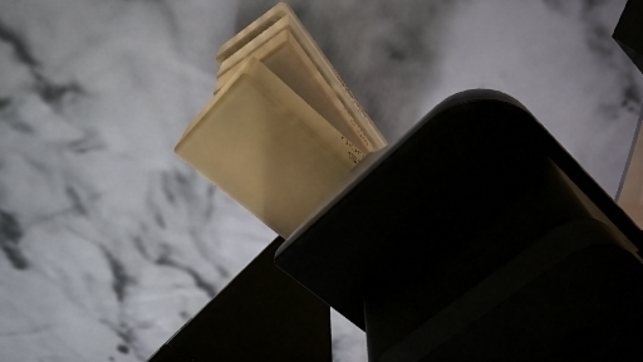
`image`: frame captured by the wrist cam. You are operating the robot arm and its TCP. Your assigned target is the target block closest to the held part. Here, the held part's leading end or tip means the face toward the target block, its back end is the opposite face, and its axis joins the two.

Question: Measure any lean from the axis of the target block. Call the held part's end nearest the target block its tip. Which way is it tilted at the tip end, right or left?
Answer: right
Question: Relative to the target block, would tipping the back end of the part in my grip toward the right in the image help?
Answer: Yes
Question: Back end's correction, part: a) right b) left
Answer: a
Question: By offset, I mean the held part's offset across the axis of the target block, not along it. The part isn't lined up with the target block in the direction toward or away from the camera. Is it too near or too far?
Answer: Too near
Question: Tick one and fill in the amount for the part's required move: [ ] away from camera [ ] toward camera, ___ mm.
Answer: Away from camera, 2 mm
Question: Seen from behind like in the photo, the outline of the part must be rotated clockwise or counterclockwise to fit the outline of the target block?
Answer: clockwise
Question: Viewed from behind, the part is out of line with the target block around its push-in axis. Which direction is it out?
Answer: Counterclockwise
